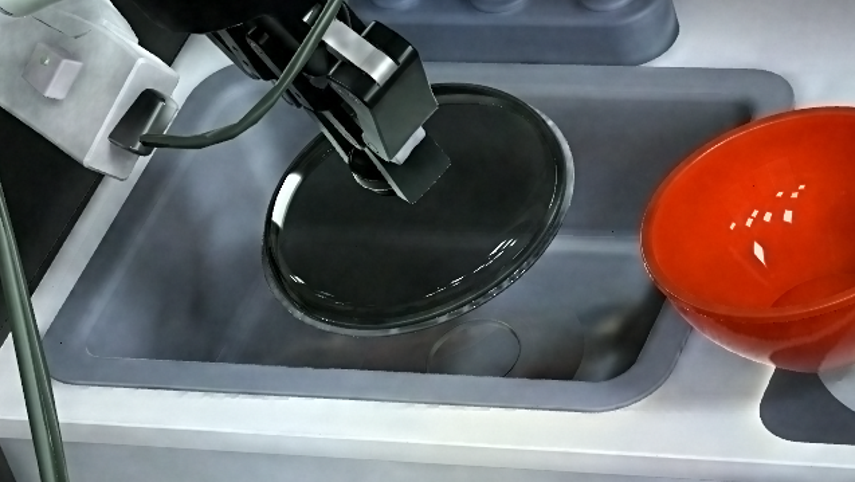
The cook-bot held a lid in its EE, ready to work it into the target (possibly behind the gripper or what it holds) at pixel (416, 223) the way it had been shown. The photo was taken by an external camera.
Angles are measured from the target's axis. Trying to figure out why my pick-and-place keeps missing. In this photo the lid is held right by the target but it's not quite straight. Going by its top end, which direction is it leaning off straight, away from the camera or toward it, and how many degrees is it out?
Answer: Toward the camera, 5°
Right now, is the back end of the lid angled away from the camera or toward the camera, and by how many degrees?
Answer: Toward the camera, 5 degrees
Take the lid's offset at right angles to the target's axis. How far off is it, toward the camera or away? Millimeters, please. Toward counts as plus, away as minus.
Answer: +11 mm
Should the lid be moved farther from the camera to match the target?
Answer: Yes
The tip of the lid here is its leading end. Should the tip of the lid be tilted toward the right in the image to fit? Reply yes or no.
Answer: no
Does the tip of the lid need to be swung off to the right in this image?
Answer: No.
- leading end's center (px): [418, 215]
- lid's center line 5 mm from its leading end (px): [413, 206]
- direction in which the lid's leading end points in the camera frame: [0.34, 0.68, 0.65]
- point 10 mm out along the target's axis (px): [409, 202]
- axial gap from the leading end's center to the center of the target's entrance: 11 mm
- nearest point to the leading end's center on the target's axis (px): [408, 199]
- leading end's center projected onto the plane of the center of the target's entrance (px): [426, 238]
